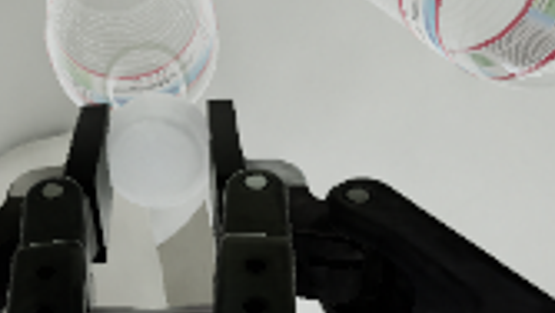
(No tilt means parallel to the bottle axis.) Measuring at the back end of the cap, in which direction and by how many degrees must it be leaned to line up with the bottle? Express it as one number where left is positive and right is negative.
-7.6°
